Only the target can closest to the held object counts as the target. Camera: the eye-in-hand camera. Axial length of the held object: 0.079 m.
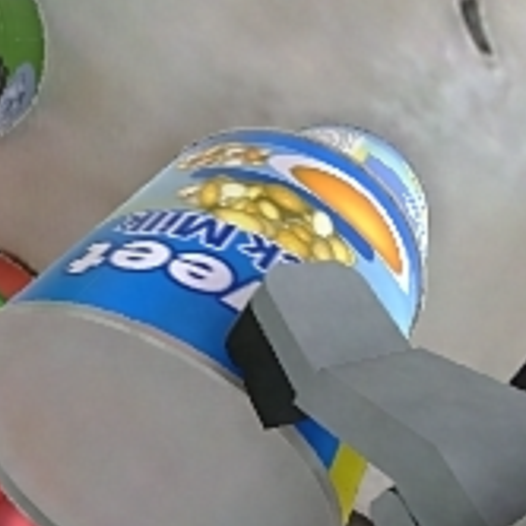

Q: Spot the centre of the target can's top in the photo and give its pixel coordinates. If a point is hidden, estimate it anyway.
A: (294, 281)
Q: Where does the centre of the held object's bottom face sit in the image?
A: (276, 263)
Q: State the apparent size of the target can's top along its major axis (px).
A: 260
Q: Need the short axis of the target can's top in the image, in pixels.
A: 237
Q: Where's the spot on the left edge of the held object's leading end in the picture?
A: (146, 243)
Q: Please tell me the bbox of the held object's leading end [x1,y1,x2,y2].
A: [146, 126, 424, 377]
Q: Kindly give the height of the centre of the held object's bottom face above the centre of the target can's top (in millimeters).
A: 20.7
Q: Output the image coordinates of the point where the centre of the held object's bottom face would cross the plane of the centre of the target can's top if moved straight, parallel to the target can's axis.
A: (293, 241)
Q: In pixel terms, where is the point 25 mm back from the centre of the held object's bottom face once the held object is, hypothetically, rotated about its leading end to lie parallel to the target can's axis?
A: (251, 296)
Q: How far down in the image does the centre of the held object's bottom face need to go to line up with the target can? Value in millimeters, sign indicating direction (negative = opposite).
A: 11.9
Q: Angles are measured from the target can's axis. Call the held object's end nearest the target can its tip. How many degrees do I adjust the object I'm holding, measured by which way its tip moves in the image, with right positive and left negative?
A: -6°
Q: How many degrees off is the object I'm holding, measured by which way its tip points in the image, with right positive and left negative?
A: 6°
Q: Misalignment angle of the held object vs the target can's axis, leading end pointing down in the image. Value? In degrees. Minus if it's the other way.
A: -14
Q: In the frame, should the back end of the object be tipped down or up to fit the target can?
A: up
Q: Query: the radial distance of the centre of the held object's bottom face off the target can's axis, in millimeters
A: 11.9
